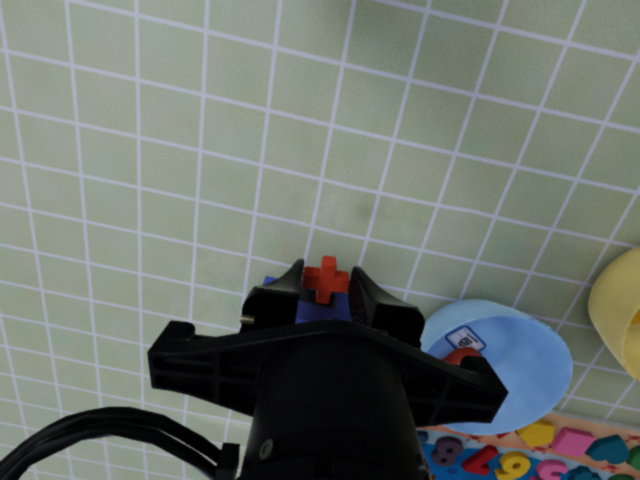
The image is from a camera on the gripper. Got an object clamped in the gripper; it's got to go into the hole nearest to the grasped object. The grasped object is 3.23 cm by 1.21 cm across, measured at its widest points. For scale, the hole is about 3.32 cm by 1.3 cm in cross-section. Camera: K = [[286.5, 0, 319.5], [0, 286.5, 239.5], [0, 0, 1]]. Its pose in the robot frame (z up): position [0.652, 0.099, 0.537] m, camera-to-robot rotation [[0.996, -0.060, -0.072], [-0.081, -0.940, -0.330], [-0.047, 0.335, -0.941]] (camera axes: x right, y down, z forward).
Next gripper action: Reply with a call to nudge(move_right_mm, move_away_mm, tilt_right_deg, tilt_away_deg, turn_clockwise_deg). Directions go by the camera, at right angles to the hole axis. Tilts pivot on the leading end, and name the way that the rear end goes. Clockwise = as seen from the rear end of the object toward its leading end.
nudge(-6.8, 3.7, 5, -9, 4)
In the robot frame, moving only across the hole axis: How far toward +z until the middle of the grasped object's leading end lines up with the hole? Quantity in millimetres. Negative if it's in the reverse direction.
-4.2
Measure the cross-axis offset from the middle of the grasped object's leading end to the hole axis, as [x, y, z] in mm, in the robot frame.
[-5.8, 3.1, -4.2]
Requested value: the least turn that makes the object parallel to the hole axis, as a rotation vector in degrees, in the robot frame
[9, -2, -4]
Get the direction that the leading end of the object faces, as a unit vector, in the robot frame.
[-0.23, -0.97, -0.11]
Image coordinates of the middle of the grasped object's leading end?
[322, 298]
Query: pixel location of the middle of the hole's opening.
[313, 296]
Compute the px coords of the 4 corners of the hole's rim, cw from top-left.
[293, 285], [335, 295], [334, 308], [290, 298]
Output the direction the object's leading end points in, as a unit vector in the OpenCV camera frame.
[-0.15, 0.89, 0.44]
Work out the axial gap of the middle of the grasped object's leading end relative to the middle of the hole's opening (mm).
4.7
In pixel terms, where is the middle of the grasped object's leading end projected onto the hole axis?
[314, 292]
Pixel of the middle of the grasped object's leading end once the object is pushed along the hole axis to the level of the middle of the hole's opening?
[320, 302]
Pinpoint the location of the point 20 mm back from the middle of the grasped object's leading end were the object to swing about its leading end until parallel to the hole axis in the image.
[328, 279]
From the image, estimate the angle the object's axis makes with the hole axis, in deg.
10
